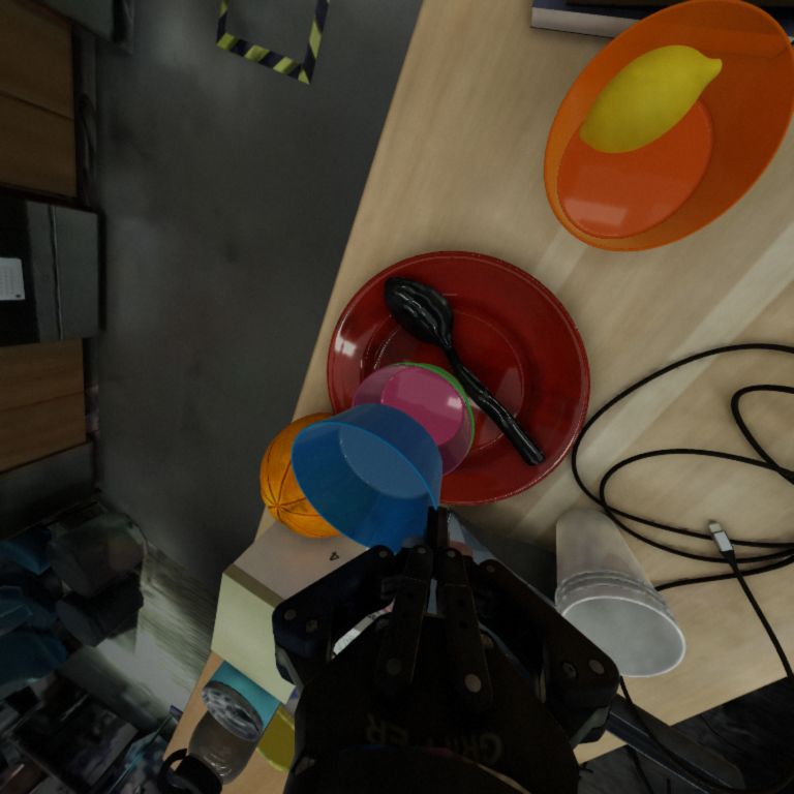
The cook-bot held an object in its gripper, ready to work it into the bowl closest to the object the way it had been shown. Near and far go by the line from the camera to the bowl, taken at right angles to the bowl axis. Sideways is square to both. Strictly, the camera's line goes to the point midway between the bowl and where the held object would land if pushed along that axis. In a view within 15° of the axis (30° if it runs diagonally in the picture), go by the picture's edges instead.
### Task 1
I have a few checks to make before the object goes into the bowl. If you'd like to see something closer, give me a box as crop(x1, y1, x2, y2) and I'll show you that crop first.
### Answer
crop(300, 310, 510, 520)
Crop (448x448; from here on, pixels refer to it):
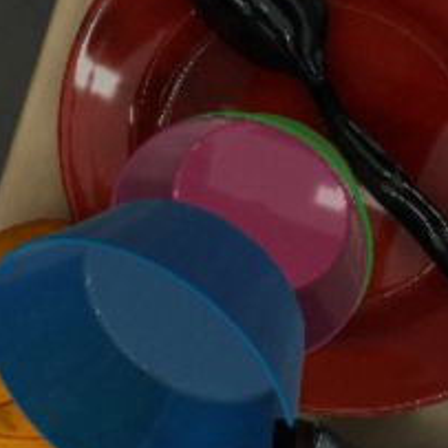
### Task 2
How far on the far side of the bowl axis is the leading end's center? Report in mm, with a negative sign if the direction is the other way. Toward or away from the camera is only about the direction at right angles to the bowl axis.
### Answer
7
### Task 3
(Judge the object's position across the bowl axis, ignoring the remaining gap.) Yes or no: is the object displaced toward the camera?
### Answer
No
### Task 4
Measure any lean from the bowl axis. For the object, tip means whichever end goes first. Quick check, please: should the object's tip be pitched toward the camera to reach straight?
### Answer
No
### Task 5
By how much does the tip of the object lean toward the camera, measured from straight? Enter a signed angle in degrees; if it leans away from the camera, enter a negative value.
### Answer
11°
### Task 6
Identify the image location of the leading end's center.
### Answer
[188, 304]
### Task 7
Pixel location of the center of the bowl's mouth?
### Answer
[229, 247]
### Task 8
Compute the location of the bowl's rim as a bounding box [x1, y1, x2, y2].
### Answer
[112, 120, 361, 360]
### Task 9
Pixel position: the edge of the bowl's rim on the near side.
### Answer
[304, 148]
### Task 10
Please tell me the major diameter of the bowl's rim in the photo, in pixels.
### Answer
261 px
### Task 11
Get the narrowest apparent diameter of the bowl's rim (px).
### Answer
223 px
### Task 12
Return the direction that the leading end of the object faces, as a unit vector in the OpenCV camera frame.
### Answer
[0.43, -0.46, 0.78]
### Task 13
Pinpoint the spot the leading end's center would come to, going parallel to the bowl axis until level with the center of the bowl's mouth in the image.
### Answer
[222, 259]
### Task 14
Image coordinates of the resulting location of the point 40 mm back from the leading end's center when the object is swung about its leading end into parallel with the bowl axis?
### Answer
[145, 361]
